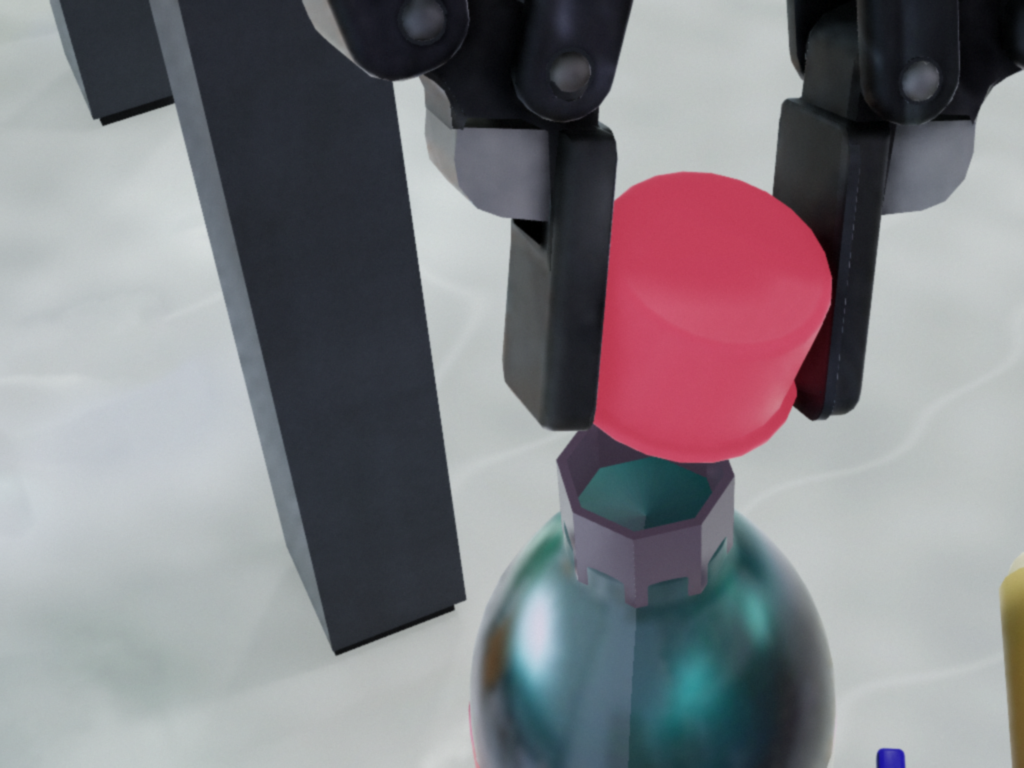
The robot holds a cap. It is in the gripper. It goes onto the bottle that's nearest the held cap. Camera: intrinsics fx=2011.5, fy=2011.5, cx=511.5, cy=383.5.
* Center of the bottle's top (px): x=643, y=467
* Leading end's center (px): x=673, y=360
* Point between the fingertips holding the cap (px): x=678, y=403
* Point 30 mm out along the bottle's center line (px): x=641, y=328
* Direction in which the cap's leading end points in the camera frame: [-0.20, 0.60, 0.78]
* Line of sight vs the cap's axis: 41.4°
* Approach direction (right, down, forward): [0.06, 0.65, 0.75]
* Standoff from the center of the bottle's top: 34 mm
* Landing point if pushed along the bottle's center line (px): x=673, y=517

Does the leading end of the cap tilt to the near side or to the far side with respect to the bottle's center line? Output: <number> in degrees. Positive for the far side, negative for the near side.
2.7

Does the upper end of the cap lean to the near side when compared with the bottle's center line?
Yes

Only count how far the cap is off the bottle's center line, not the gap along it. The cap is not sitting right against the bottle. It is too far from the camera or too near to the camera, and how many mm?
Too near to the camera, by 9 mm.

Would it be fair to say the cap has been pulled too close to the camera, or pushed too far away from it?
pulled

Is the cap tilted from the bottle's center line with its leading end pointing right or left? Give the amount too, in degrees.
Left, 15.2°

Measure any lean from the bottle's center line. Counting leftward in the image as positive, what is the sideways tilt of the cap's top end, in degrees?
-15.2°
